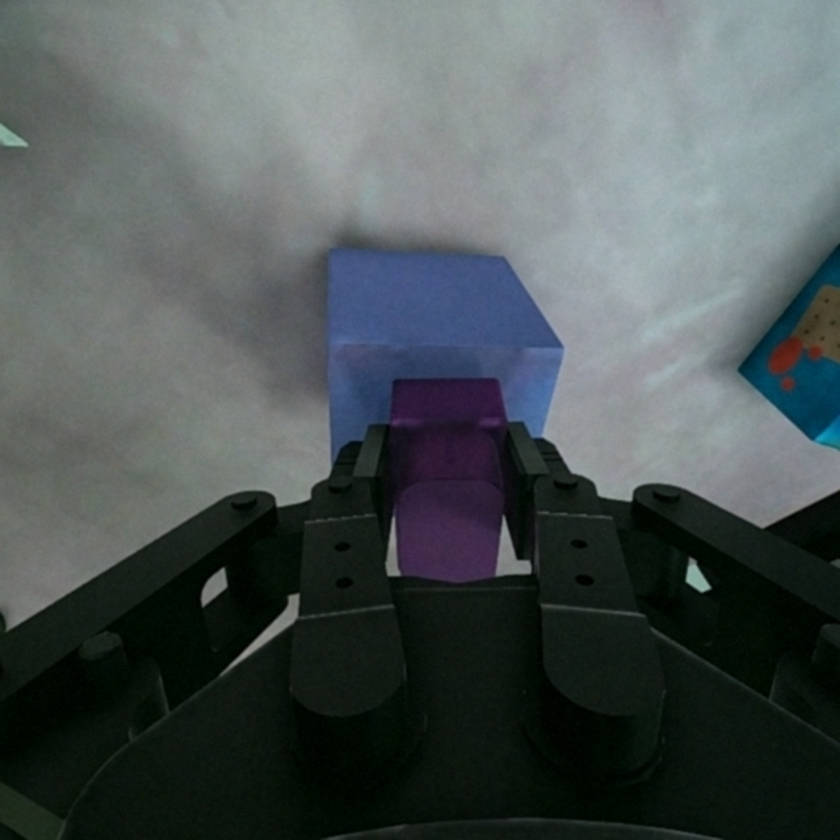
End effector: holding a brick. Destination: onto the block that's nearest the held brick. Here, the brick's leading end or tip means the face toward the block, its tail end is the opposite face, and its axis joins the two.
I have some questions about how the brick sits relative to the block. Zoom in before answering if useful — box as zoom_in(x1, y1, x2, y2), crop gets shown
zoom_in(300, 260, 710, 670)
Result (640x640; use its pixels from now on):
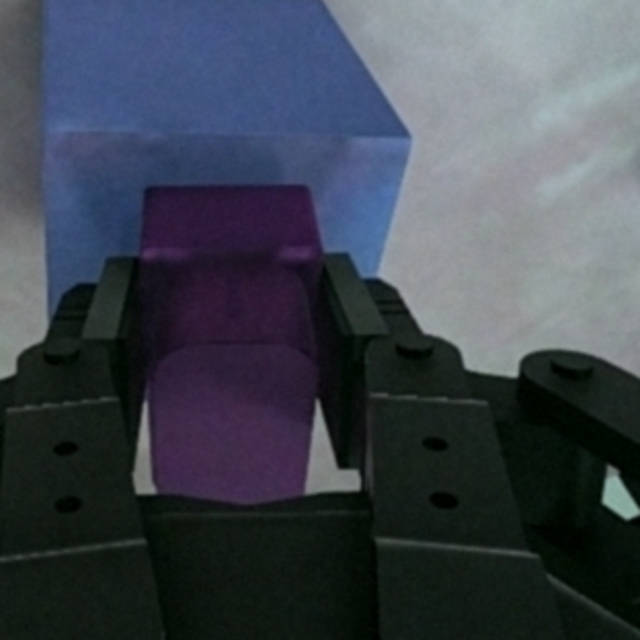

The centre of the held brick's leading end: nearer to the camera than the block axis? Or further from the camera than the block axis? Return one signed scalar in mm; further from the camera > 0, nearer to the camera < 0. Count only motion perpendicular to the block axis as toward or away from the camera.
4

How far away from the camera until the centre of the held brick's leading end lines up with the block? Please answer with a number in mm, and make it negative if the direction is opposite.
-4

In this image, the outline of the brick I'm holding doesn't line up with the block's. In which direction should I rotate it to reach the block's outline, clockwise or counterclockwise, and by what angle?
Clockwise, 5°.

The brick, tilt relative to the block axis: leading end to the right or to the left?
Right

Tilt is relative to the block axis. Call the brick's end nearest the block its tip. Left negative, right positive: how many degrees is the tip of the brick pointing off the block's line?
7°
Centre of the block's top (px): [217, 282]
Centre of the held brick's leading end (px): [224, 316]
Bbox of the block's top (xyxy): [40, 130, 419, 409]
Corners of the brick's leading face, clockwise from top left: [142, 185], [312, 183], [289, 421], [154, 421]
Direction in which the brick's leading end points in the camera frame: [0.00, -0.61, 0.79]
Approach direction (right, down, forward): [-0.13, -0.61, 0.78]
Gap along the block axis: 6 mm
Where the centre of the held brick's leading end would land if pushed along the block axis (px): [220, 298]
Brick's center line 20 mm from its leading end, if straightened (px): [242, 390]
